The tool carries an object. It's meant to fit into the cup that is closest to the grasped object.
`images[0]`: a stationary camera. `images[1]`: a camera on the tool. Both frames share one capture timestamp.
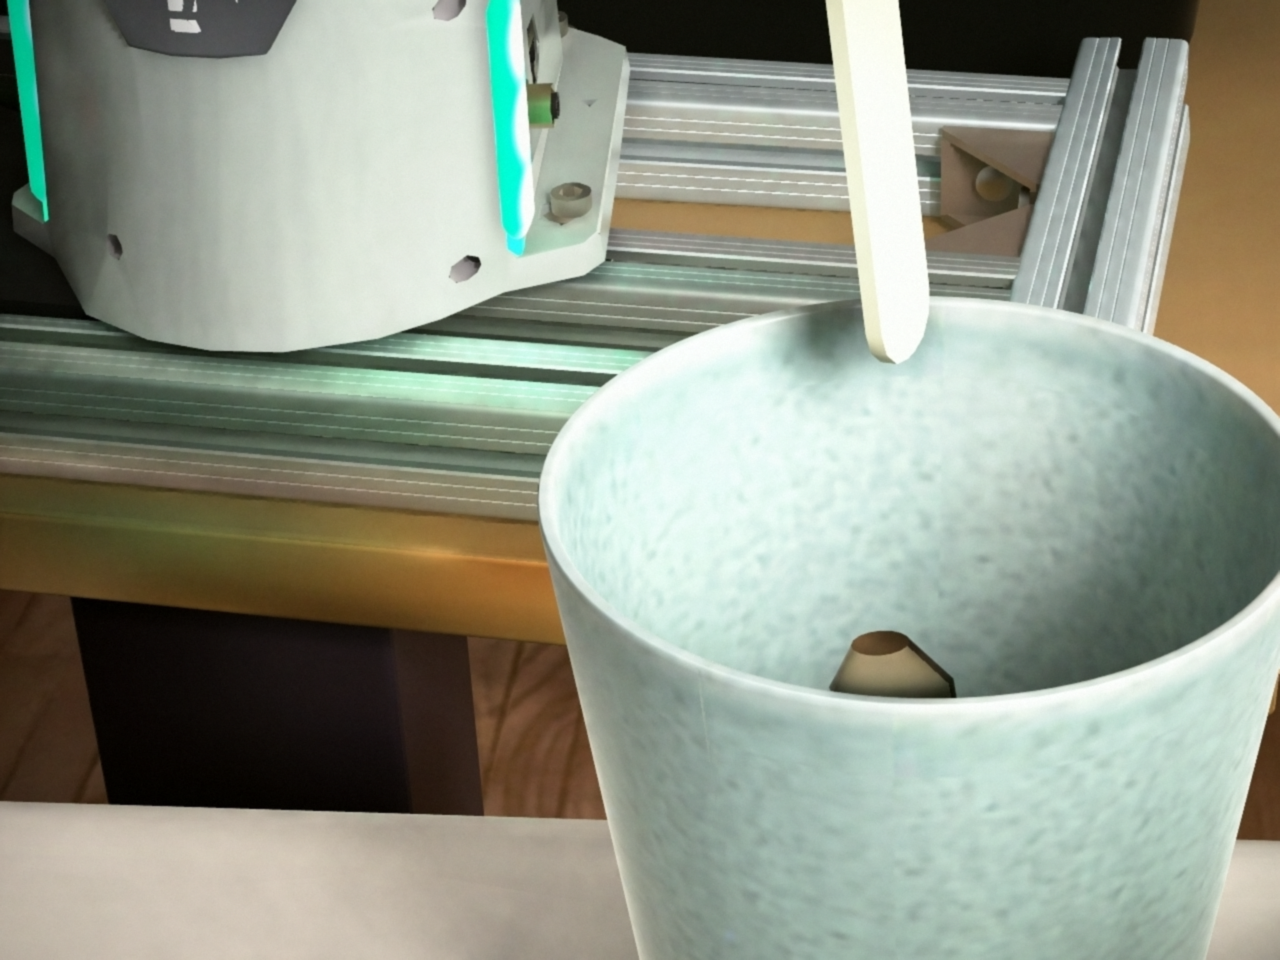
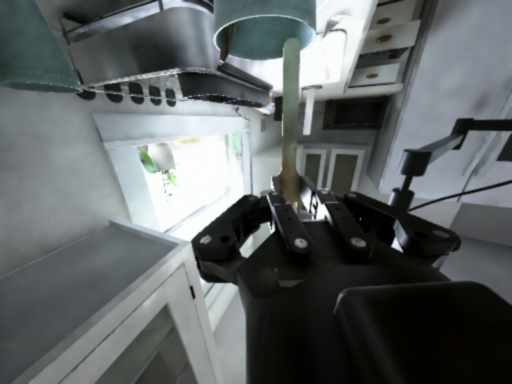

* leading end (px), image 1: (902, 354)
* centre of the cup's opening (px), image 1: (922, 478)
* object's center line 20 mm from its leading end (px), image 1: (885, 205)
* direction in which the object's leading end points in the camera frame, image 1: [0.14, 0.88, 0.46]
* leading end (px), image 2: (292, 38)
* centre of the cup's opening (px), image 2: (264, 43)
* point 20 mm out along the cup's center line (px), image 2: (264, 70)
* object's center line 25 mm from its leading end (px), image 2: (291, 73)
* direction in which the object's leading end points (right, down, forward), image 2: [-0.03, -0.96, -0.28]
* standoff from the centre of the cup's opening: 1.7 mm
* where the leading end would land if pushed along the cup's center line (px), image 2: (292, 35)
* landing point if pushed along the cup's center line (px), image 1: (902, 367)
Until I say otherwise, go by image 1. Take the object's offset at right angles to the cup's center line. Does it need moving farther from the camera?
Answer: No.
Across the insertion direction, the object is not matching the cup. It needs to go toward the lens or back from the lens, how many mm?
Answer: Toward the lens, 26.1 mm.
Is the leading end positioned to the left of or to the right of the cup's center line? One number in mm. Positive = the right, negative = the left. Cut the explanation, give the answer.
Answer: -2.4
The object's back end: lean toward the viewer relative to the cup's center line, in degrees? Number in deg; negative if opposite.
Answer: -3
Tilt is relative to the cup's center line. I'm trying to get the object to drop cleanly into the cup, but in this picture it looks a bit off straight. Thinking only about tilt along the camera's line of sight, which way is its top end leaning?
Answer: Away from the camera
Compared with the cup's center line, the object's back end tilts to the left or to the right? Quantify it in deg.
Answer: 6° left
